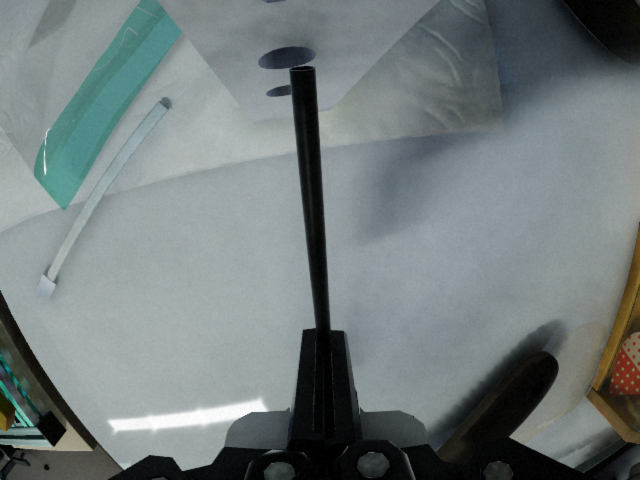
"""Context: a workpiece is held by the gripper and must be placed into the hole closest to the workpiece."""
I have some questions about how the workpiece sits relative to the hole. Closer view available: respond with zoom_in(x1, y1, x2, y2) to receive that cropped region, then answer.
zoom_in(150, 0, 430, 280)
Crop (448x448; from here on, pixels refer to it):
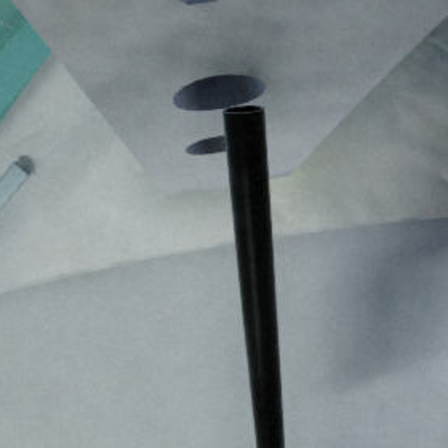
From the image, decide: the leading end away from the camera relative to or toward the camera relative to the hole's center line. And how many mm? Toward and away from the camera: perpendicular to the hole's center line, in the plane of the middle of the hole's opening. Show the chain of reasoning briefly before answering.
Leading end at (243, 108), hole at (219, 93)
Gap along the axis ≈ 1.7 mm
Pushed straight in, it lands at (240, 91)
Its miss has a component of 1.1 px away from the camera
Scale that way ≈ 3.49 px/mm
Offset = 1.1 / 3.49 = 0.3 mm
=> away, 0.3 mm
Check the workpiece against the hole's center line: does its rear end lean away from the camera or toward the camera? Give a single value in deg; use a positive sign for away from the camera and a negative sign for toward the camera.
24
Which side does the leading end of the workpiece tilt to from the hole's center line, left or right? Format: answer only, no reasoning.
right
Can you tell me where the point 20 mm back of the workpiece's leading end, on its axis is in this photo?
(259, 308)
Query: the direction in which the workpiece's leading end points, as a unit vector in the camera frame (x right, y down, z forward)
[-0.06, -0.78, -0.63]
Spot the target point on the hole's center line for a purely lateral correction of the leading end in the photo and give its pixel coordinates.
(223, 111)
